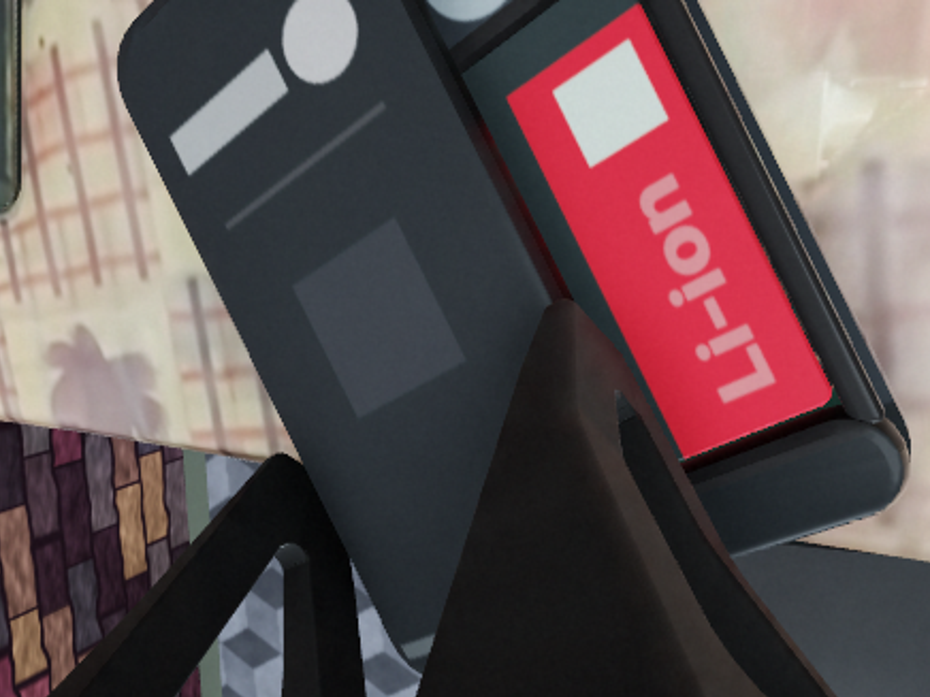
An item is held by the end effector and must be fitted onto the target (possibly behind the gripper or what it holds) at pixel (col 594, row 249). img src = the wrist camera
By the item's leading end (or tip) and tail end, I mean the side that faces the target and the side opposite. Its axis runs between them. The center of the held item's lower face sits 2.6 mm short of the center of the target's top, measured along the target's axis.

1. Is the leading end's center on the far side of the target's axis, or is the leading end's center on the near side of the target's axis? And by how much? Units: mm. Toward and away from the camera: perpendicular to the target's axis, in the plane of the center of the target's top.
33 mm to the far side
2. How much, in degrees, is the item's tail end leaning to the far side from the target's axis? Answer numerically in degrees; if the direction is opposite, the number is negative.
-1
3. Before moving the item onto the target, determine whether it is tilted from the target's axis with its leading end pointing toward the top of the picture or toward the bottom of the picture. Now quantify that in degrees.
1 degree up
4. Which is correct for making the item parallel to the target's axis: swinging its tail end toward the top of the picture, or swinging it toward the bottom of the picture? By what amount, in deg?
1 degree up
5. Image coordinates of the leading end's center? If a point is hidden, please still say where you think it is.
[389, 299]
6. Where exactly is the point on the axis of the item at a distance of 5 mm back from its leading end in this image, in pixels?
[373, 302]
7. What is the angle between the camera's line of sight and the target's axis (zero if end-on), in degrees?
17
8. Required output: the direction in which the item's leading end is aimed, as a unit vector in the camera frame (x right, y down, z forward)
[0.44, -0.21, 0.87]
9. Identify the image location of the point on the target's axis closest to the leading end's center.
[588, 250]
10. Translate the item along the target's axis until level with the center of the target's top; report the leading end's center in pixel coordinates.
[398, 297]
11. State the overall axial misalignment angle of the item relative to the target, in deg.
1
